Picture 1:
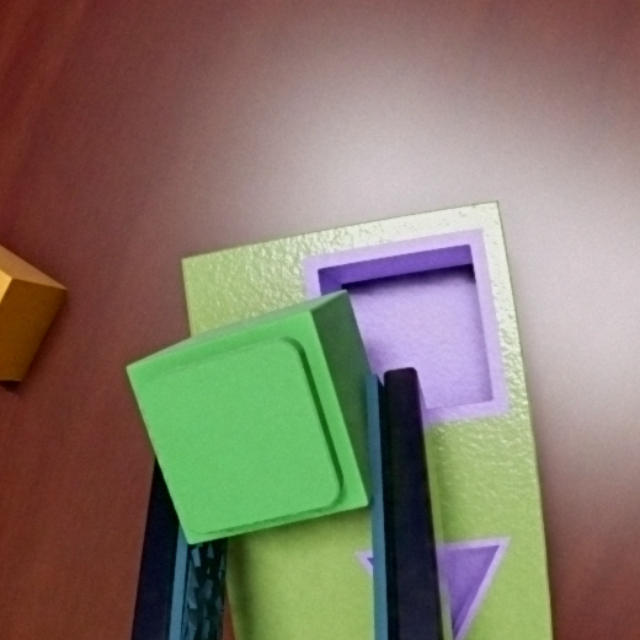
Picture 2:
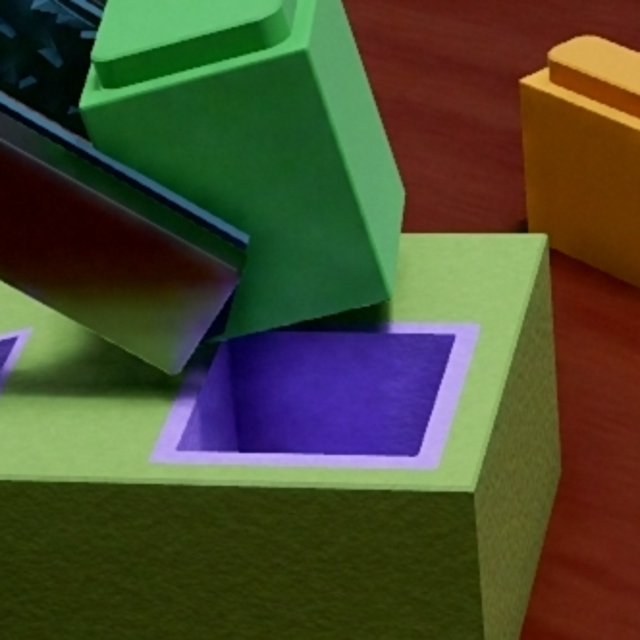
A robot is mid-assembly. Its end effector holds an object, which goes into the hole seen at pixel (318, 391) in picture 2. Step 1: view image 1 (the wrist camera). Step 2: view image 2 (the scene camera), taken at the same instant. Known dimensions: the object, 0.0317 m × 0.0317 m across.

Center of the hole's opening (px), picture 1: [404, 332]
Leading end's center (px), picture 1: [295, 385]
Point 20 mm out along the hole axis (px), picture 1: [389, 324]
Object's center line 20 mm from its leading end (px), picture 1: [272, 408]
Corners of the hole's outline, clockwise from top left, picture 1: [316, 268], [470, 243], [493, 400], [338, 420]
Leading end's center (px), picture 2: [290, 271]
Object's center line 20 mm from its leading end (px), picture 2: [245, 146]
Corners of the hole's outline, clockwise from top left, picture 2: [225, 330], [456, 334], [418, 456], [174, 451]
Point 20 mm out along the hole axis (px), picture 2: [305, 259]
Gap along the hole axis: 5.8 mm
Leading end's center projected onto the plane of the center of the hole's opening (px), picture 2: [293, 308]
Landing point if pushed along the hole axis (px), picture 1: [302, 385]
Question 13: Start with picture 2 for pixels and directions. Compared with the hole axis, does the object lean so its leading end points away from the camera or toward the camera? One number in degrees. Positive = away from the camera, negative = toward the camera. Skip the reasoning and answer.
-2
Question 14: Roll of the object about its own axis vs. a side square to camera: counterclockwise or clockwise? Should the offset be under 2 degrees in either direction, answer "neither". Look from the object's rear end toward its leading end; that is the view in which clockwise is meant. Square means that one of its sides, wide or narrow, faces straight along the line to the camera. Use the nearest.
Clockwise
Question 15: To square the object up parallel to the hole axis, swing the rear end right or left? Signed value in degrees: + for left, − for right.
-12
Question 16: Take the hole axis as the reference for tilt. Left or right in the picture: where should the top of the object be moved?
Right
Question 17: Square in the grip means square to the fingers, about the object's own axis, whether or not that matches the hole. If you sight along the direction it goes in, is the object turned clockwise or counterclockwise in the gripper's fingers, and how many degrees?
Counterclockwise, 6 degrees
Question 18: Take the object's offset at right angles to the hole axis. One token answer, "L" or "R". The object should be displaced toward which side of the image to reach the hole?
R
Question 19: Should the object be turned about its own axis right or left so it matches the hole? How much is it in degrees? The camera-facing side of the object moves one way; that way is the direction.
Left, 7 degrees
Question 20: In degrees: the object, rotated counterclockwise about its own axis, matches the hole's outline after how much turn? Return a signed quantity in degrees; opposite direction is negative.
-7
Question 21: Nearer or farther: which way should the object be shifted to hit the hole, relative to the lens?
Nearer
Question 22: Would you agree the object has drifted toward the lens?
No
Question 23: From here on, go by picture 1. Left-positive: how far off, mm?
21.4 mm
